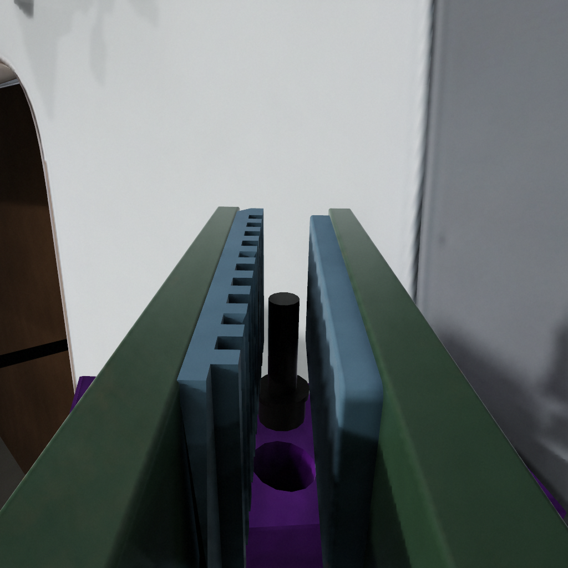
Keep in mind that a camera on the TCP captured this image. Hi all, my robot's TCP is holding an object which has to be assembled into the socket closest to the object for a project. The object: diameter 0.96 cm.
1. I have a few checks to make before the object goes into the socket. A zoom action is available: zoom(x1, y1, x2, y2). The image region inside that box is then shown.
zoom(120, 228, 460, 568)
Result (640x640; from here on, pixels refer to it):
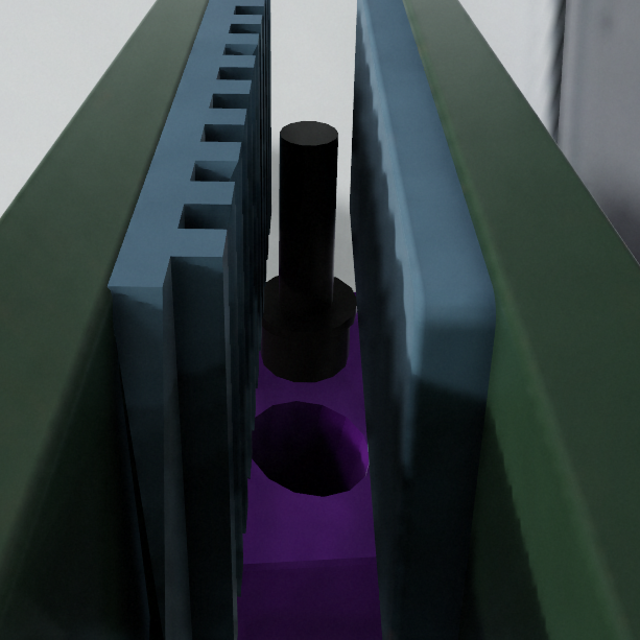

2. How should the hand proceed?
Tilt the object's rear end 10° right, pivoting on its leading end. Shift the object 2.7 mm right and 3.2 mm away from the camera. Then push it straight in.
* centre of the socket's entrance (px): (309, 445)
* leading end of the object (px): (304, 353)
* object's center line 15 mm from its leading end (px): (307, 215)
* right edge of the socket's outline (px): (370, 463)
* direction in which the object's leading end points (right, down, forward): [-0.02, 0.92, 0.40]
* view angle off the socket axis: 47°

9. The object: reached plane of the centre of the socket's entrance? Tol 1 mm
no
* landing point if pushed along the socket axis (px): (278, 461)
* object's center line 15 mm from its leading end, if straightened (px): (337, 218)
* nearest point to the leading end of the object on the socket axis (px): (336, 339)
